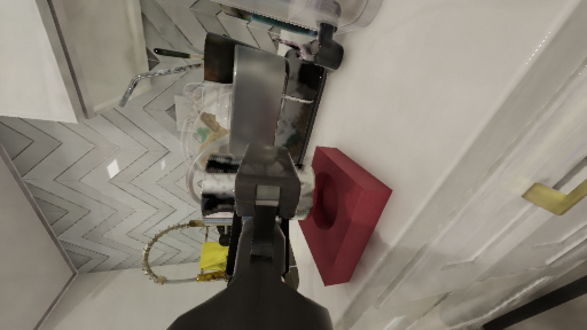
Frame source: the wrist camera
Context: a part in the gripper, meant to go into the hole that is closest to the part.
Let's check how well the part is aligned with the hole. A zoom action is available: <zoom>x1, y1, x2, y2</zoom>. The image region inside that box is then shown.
<zoom>160, 70, 370, 280</zoom>
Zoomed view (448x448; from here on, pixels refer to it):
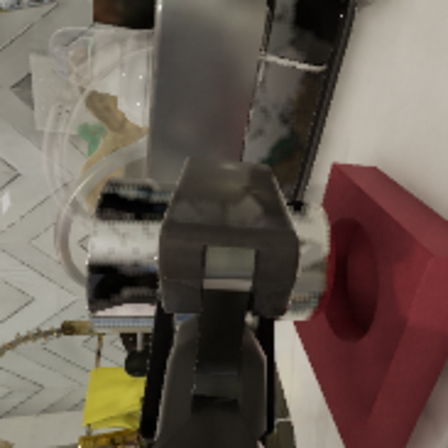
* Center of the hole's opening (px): [344, 278]
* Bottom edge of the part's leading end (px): [318, 314]
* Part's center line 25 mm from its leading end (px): [269, 258]
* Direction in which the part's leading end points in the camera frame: [0.98, 0.06, 0.20]
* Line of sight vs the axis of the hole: 62.1°
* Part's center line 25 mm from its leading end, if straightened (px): [271, 259]
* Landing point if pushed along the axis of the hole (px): [347, 260]

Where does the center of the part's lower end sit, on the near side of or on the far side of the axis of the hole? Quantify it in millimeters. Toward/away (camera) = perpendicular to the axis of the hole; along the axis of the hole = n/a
Can't tell exactly from this view: probably between 10.0 mm to the near side and 2.0 mm to the far side. A closer look or another angle would help.

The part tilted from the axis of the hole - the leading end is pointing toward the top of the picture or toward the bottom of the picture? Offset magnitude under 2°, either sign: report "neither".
neither

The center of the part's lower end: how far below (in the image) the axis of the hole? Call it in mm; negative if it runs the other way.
-8.8

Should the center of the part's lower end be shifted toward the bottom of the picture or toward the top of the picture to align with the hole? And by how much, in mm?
8.8 mm down

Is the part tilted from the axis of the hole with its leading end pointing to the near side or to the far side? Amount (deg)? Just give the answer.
7.1° to the near side
